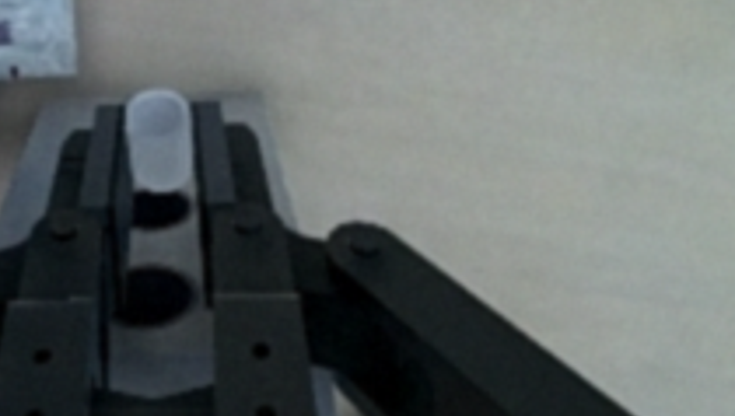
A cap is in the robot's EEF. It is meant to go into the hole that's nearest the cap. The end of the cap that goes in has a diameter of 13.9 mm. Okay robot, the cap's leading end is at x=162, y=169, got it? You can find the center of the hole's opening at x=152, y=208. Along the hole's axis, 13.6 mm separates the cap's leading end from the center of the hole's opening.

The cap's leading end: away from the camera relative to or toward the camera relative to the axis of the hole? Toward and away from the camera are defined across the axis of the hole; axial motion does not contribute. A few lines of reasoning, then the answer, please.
Leading end at x=162, y=169, hole at x=152, y=208
Gap along the axis ≈ 13.6 mm
Pushed straight in, it lands at x=166, y=227
Its miss has a component of 20.5 px toward the camera
Scale that way ≈ 2.35 px/mm
Offset = 20.5 / 2.35 = 8.7 mm
Answer: toward
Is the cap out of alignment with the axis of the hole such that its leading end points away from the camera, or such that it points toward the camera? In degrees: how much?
away, 24°
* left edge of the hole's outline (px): x=115, y=210
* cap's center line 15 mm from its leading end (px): x=157, y=122
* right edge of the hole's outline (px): x=190, y=205
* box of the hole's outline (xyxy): [115, 188, 190, 229]
